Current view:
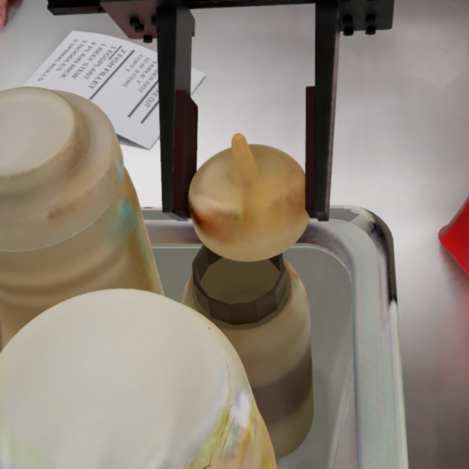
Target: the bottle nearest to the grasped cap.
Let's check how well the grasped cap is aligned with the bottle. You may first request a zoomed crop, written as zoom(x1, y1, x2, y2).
zoom(150, 70, 420, 340)
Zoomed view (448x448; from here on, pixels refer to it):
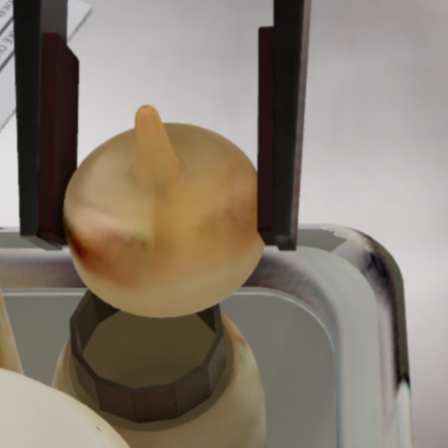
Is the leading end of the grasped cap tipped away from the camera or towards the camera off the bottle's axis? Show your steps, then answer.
If it were straight, the grasped cap would be seen about 39° from end-on
It's seen about 37° from end-on
Its top leans 39 - 37 = 2° towards the camera, so its leading end points away from the camera
=> Away
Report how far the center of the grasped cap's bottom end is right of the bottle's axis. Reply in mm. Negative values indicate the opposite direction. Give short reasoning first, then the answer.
Leading end at (168, 237), bottle at (145, 326)
Gap along the axis ≈ 32.2 mm
Pushed straight on, it lands at (178, 322)
Its miss has a component of 33.0 px right
Scale that way ≈ 4.27 px/mm
Offset = 33.0 / 4.27 = 7.7 mm
=> 7.7
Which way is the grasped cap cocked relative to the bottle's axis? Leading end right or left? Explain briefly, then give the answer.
Leading end at (168, 237)
30 mm back along its center line: (152, 147)
If it were straight, that would be at (156, 143)
The difference has a component of 5.0 px left
At about 5.06 px/mm, that's 5.0 / 5.06 = 1.0 mm
Its top leans asin(1.0 / 30) = 2° that way, so its leading end points right
=> Right
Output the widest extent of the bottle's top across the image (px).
154 px
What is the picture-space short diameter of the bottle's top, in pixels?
125 px
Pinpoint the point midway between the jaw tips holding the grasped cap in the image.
(161, 238)
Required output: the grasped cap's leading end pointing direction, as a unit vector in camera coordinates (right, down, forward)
[0.12, 0.57, 0.81]
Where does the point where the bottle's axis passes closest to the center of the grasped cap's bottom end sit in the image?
(132, 242)
